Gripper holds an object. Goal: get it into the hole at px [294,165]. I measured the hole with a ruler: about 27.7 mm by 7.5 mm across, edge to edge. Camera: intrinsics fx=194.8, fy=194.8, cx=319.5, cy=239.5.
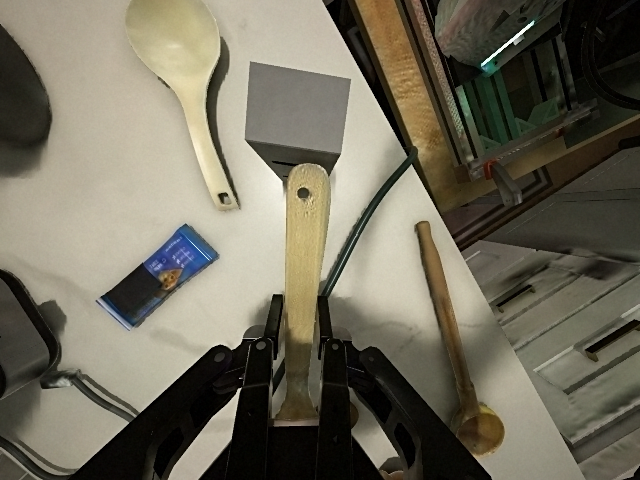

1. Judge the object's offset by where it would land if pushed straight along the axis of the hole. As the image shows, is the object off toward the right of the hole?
Yes
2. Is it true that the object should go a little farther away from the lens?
Yes
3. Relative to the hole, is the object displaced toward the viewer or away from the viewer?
Toward the viewer
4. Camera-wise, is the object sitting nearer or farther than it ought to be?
nearer
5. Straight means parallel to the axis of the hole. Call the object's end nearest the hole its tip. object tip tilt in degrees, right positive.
-4.1
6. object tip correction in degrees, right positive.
4.1
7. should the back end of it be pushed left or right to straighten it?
left
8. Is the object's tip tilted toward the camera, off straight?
Yes.
